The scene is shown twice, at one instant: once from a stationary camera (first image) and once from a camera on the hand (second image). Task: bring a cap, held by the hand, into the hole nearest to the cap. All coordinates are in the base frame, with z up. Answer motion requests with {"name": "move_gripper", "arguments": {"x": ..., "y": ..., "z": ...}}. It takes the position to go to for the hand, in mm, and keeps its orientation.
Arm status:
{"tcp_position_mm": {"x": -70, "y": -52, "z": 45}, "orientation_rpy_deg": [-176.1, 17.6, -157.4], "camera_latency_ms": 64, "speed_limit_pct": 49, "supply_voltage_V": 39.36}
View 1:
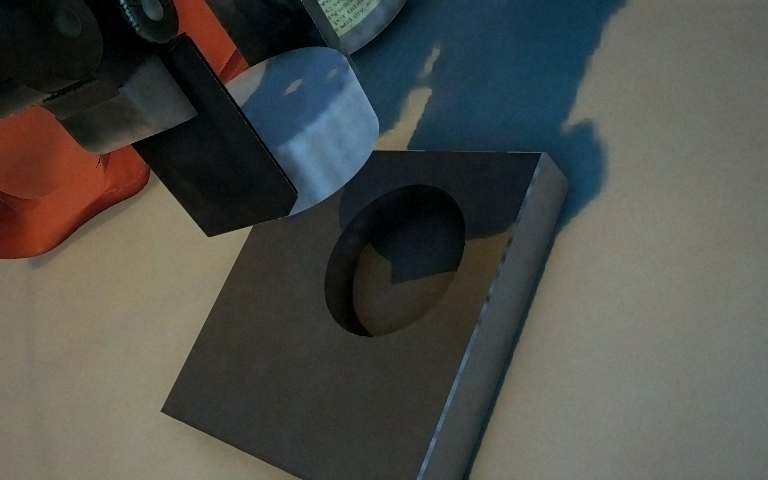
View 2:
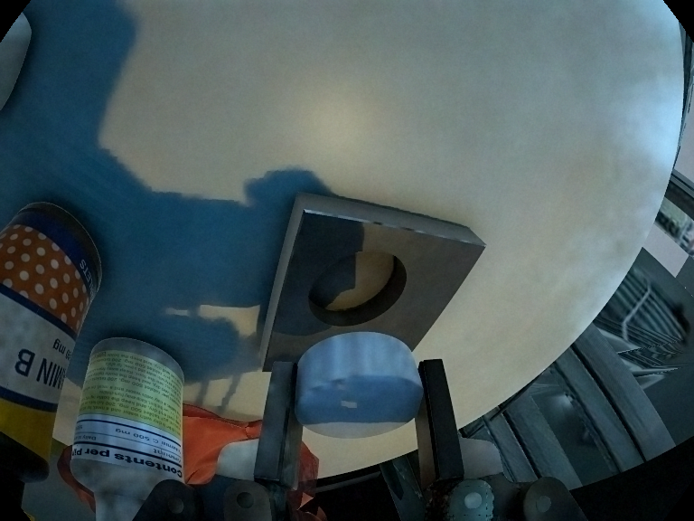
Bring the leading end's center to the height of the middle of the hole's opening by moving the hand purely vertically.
{"name": "move_gripper", "arguments": {"x": -70, "y": -52, "z": 15}}
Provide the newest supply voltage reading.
39.36 V
